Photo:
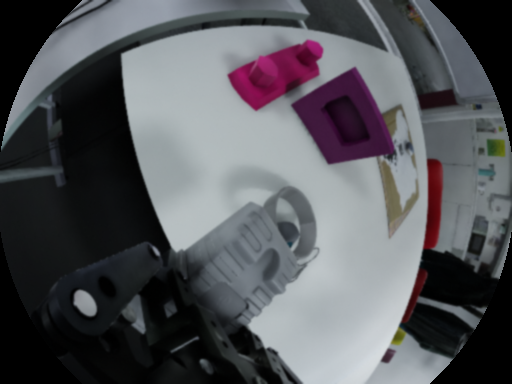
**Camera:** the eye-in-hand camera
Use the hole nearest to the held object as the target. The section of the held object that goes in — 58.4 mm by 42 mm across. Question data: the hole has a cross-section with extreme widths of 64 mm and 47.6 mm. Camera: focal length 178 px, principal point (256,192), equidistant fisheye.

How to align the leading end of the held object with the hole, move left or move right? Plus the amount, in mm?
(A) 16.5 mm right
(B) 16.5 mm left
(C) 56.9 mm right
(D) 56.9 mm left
B
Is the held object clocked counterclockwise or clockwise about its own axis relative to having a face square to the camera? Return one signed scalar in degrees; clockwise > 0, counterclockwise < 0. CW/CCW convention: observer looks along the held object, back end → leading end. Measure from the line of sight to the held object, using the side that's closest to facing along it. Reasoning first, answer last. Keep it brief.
Across its leading end, its midline runs from (256,201) to (292,256)
Square to the camera, that would run from (252,203) to (300,259)
So it's rolled about 29° clockwise
So: +29
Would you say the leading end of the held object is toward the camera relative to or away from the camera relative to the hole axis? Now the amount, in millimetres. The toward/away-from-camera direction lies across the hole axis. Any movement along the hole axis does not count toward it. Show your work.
Leading end at (276,231), hole at (345,122)
Gap along the axis ≈ 156.0 mm
Pushed straight in, it lands at (352,134)
Its miss has a component of 4.9 px away from the camera
Scale that way ≈ 0.64 px/mm
Offset = 4.9 / 0.64 = 7.7 mm
So: Away, 7.7 mm
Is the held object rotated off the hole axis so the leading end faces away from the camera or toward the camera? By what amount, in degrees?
Toward, 4°
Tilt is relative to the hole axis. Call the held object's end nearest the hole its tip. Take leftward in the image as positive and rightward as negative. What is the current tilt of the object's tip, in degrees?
-8°
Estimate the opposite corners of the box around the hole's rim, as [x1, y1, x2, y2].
[321, 95, 368, 146]
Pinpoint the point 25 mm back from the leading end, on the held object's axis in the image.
(251,252)
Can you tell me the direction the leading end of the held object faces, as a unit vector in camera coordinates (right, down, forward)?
[0.77, -0.58, 0.26]
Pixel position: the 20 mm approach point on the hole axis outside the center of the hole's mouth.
(339,129)
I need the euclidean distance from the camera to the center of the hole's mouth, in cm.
23.2 cm
